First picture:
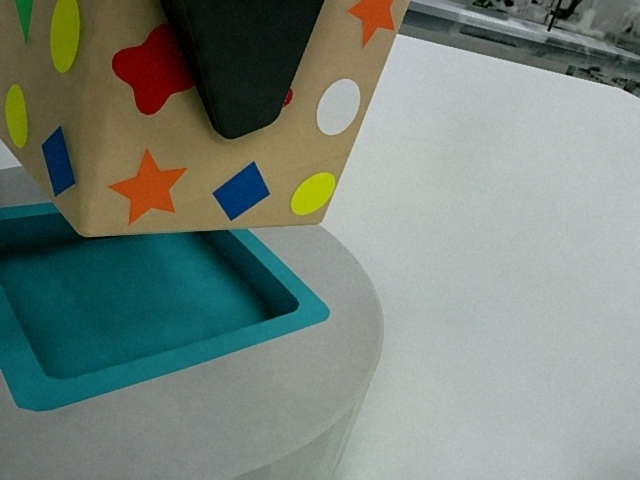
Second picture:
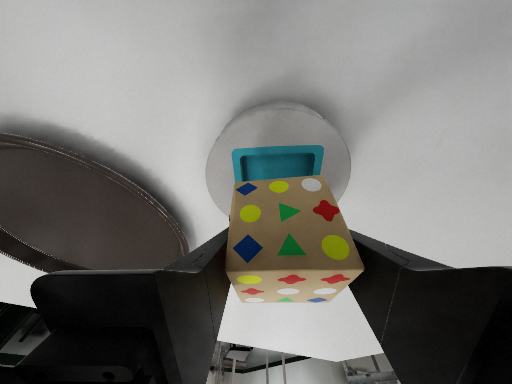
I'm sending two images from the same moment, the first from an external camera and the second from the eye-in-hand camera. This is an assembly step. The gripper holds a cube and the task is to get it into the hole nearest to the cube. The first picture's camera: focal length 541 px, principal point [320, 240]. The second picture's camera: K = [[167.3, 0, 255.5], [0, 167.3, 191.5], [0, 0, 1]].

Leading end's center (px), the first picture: [154, 171]
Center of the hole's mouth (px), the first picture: [141, 265]
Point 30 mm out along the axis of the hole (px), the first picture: [151, 150]
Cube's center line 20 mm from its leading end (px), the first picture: [175, 82]
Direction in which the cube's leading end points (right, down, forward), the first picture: [-0.34, 0.86, 0.38]
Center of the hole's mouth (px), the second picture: [276, 185]
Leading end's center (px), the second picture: [278, 205]
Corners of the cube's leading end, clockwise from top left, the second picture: [234, 181], [323, 173], [312, 224], [247, 228]
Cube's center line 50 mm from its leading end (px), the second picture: [286, 277]
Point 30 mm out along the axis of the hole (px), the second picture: [279, 209]
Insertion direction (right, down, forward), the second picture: [0.02, -0.60, 0.80]
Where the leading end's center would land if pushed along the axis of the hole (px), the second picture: [276, 186]
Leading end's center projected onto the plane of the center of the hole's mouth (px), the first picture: [145, 265]
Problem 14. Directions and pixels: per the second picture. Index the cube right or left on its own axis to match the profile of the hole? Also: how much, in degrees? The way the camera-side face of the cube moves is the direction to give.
Right, 3°
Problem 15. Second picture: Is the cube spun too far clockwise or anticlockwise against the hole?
anticlockwise
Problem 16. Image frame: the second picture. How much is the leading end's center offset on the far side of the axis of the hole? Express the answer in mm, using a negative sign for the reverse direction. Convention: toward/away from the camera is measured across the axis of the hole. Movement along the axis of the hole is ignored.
1
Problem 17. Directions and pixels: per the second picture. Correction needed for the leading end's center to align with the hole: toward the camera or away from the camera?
Toward
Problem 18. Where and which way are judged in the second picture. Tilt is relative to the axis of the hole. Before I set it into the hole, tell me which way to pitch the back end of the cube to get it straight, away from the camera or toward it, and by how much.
Toward the camera by 8°
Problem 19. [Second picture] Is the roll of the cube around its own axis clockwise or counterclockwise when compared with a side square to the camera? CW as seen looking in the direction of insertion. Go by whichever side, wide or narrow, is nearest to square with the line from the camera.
Clockwise
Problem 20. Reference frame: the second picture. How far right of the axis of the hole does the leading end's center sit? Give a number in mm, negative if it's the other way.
0
